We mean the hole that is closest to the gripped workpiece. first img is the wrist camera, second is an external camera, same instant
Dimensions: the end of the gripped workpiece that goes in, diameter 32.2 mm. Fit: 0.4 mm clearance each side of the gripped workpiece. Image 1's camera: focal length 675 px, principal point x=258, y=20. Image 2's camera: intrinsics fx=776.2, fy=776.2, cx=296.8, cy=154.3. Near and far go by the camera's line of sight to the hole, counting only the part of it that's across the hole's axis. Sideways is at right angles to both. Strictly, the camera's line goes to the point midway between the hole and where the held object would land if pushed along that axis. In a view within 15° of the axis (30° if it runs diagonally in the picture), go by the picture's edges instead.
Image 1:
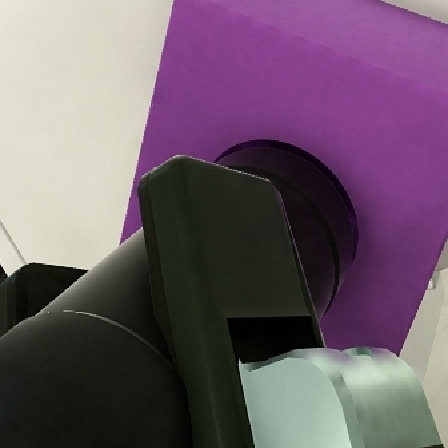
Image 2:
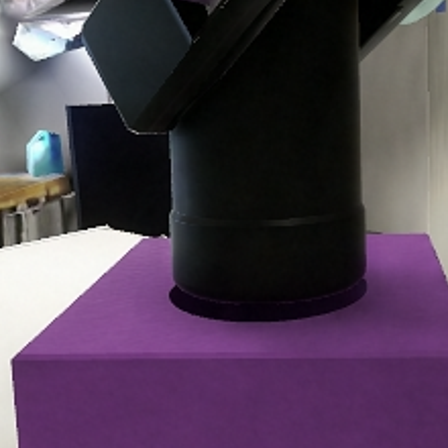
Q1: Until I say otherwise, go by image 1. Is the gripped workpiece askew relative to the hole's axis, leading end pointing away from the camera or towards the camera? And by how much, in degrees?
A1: away, 3°

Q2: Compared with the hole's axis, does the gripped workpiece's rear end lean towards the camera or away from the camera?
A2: towards
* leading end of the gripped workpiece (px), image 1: x=274, y=224
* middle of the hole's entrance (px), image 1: x=275, y=220
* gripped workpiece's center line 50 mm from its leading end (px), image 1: x=131, y=401
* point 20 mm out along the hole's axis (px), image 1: x=230, y=278
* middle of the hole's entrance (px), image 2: x=268, y=287
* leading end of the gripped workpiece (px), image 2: x=270, y=281
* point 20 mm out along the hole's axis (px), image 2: x=263, y=168
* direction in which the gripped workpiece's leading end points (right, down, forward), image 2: [0.03, 1.00, 0.08]
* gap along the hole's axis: 1.0 mm
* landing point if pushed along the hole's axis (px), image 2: x=270, y=287
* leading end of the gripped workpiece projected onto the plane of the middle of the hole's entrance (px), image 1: x=276, y=222
